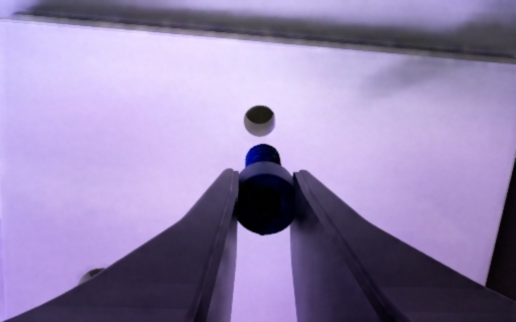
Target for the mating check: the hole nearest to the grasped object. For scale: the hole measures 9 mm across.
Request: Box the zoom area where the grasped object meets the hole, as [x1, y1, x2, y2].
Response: [180, 60, 310, 190]
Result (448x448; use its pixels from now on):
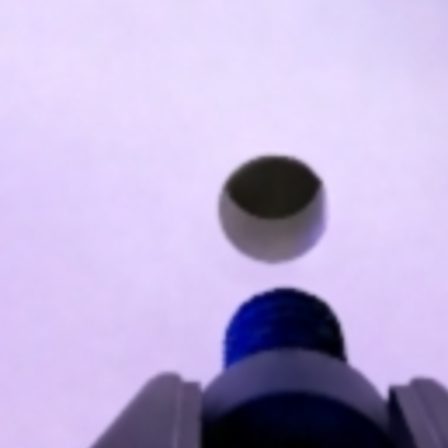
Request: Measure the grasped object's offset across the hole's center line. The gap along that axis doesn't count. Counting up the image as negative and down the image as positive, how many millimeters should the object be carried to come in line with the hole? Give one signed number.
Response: -1.6 mm
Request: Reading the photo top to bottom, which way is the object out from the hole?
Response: Toward the bottom
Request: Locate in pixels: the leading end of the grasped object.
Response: (284, 342)
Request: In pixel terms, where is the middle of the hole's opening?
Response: (274, 209)
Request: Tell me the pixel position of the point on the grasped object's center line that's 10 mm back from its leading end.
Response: (285, 391)
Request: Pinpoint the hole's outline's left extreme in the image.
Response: (219, 209)
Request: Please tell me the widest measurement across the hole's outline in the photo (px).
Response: 109
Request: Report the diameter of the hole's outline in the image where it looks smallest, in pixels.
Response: 104
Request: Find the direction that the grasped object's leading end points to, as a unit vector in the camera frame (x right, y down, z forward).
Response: [0.00, -0.32, 0.95]
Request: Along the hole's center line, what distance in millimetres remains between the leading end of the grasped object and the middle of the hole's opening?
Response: Can't tell exactly when looking along the axis: about 28 to 46 mm. A look from the side would settle it.
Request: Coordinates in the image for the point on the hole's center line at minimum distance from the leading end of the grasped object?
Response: (280, 320)
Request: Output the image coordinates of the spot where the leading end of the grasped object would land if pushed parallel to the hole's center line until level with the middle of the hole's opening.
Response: (277, 228)
